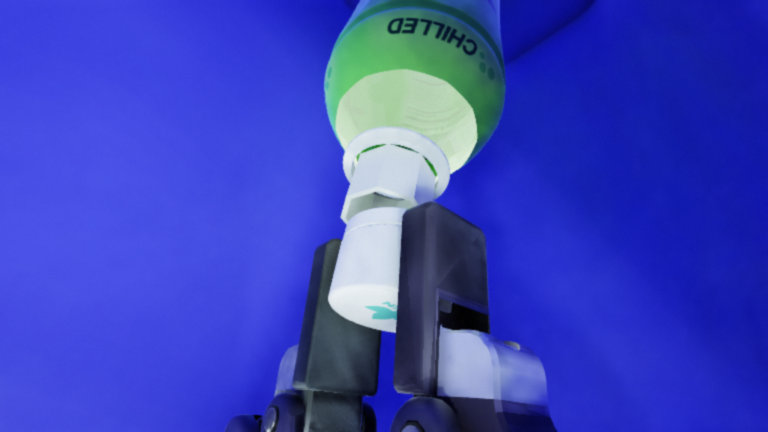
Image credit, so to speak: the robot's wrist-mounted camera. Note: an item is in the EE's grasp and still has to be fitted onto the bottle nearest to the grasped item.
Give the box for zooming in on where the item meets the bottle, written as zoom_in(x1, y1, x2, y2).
zoom_in(300, 160, 500, 360)
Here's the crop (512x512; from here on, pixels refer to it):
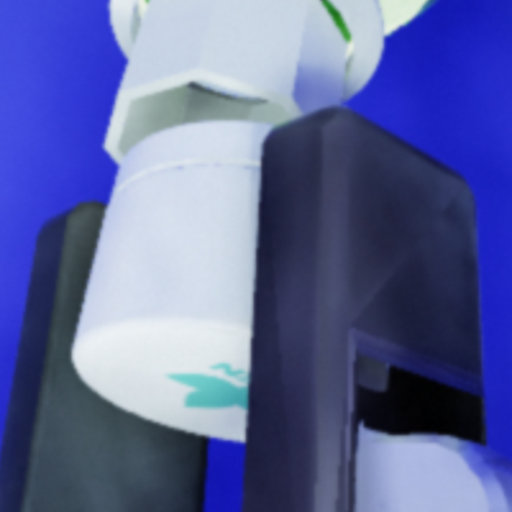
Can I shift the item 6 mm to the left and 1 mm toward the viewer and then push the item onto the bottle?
No. Tilt the item's back end 7° toward the viewer, pivoting on its leading end. Then make that move, and guide it straight on.
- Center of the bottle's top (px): (215, 152)
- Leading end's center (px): (260, 201)
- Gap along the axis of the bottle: 4 mm
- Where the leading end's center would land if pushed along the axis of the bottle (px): (265, 171)
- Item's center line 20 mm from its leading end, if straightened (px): (227, 376)
